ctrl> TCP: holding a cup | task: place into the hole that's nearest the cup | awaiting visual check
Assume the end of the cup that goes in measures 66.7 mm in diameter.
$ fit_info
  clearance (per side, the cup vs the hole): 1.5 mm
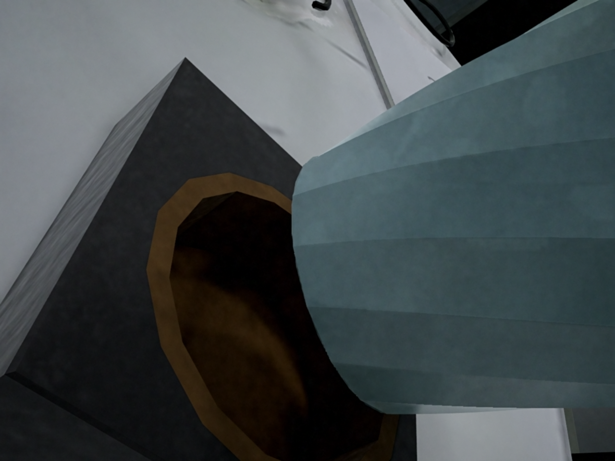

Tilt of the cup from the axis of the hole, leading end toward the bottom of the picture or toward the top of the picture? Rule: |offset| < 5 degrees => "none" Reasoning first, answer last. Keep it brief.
Leading end at (364, 279)
30 mm back along its center line: (496, 239)
If it were straight, that would be at (480, 212)
The difference has a component of 31.5 px toward the bottom of the picture
At about 5.06 px/mm, that's 31.5 / 5.06 = 6.2 mm
Its rear end leans asin(6.2 / 30) = 12° that way, so its leading end points toward the top of the picture
=> up
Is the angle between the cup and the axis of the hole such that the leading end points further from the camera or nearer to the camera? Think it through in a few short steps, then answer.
If it were straight, the cup would be seen about 62° from end-on
It's seen about 67° from end-on
Its rear end leans 67 - 62 = 5° further from the camera, so its leading end points nearer to the camera
=> nearer
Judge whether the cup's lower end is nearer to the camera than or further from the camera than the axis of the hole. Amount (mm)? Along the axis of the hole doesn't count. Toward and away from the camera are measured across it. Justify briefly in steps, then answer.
Leading end at (364, 279), hole at (291, 320)
Gap along the axis ≈ 20.0 mm
Pushed straight in, it lands at (299, 316)
Its miss has a component of 9.0 px further from the camera
Scale that way ≈ 2.45 px/mm
Offset = 9.0 / 2.45 = 3.7 mm
=> further, 3.7 mm
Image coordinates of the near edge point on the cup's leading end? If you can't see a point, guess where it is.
(308, 314)
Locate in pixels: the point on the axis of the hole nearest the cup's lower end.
(357, 283)
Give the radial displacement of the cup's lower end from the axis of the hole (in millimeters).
3.7 mm
